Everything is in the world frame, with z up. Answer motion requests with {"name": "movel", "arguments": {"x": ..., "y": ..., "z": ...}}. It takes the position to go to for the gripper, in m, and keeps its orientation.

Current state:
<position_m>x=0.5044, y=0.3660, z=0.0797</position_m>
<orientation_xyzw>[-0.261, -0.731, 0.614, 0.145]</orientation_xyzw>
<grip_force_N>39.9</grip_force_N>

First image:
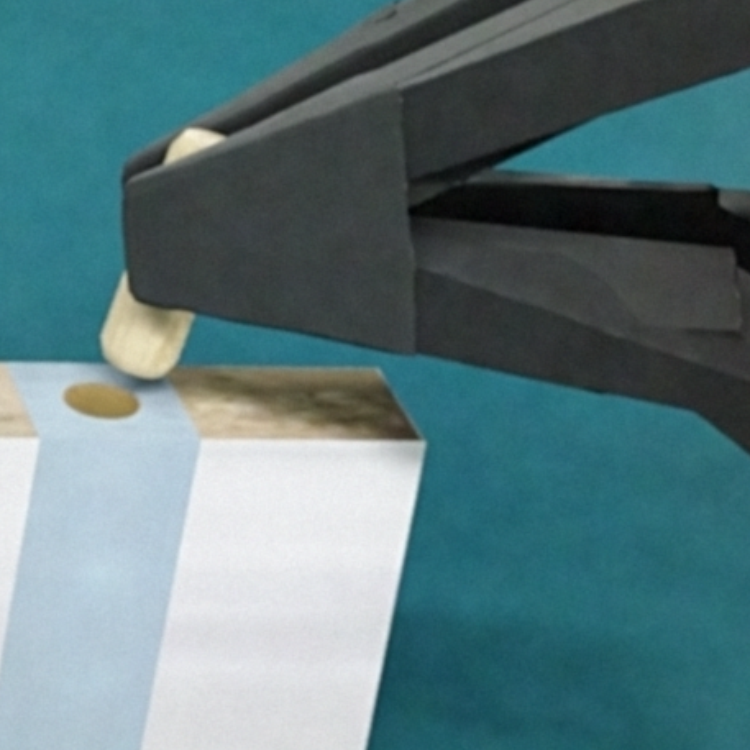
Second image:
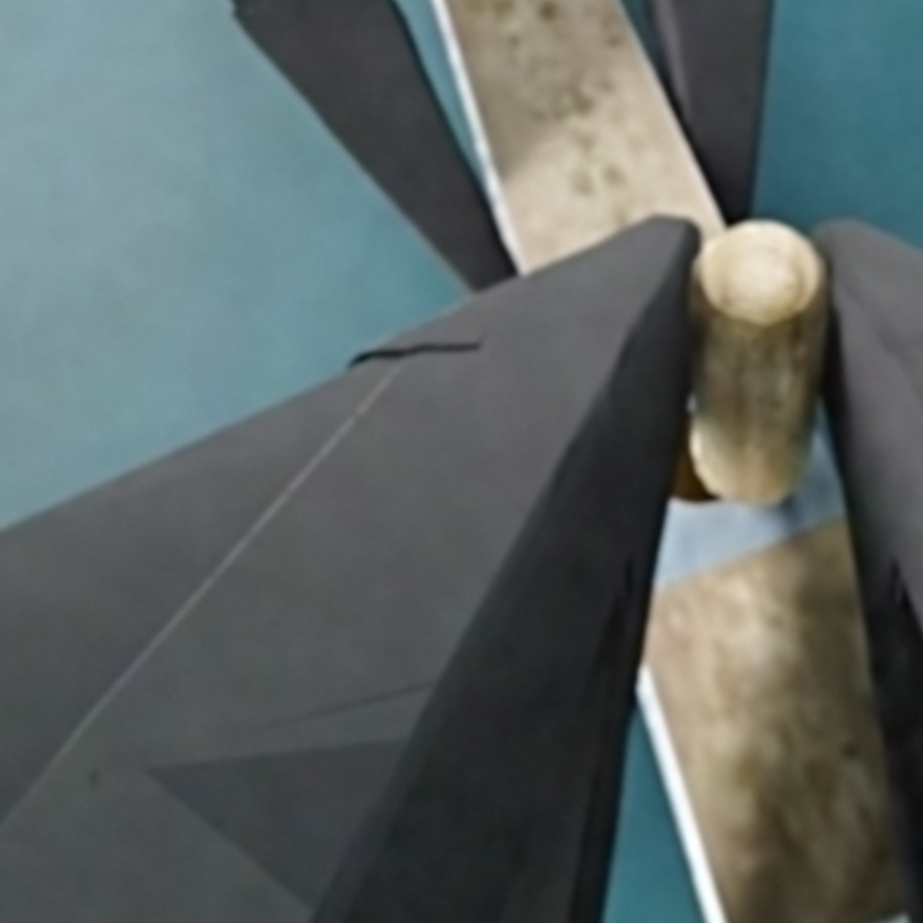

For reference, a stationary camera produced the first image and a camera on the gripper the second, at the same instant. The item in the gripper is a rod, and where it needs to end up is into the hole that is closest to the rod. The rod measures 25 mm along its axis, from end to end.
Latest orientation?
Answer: [-0.261, -0.731, 0.614, 0.145]
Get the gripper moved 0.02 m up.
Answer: {"name": "movel", "arguments": {"x": 0.5044, "y": 0.3660, "z": 0.0997}}
